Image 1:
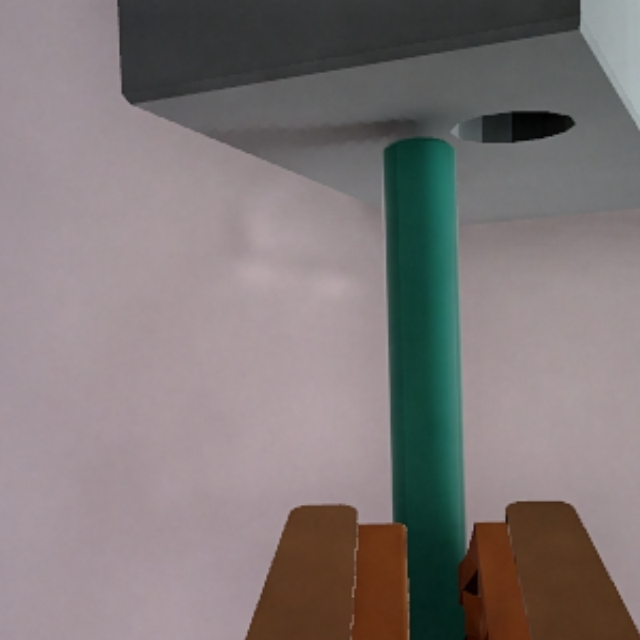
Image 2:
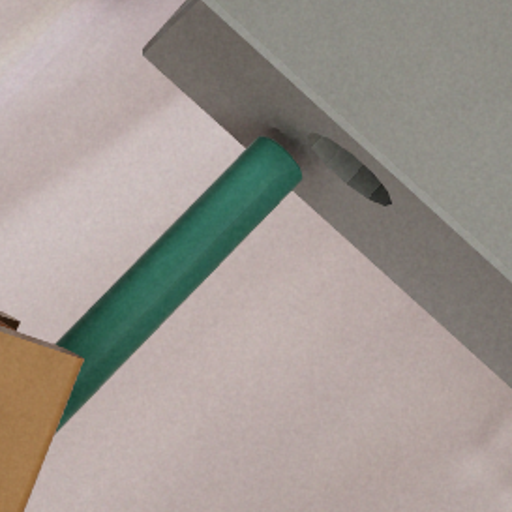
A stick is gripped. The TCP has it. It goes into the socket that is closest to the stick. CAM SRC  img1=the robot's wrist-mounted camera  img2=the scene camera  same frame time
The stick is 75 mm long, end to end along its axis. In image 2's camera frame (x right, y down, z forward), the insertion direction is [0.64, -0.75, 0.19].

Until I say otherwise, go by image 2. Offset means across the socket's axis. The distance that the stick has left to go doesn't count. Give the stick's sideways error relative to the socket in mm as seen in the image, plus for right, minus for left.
-4.7 mm
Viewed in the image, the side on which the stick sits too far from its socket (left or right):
Left
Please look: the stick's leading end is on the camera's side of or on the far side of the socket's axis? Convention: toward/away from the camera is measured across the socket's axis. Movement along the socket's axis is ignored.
Far side
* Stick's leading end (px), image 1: (418, 146)
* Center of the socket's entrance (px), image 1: (512, 128)
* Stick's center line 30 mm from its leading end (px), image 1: (430, 589)
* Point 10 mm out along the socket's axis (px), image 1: (517, 272)
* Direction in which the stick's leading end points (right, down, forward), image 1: [-0.03, -1.00, 0.03]
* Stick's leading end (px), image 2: (282, 155)
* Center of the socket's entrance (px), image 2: (349, 169)
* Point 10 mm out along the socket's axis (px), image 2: (267, 264)
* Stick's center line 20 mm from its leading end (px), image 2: (110, 331)
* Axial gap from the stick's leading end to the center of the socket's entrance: 1.5 mm
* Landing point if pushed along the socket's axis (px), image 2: (294, 142)
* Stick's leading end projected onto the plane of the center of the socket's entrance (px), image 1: (417, 125)
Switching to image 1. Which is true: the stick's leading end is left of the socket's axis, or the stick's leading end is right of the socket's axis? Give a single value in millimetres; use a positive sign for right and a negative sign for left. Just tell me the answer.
-6.5
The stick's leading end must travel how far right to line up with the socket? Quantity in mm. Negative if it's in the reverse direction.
6.5
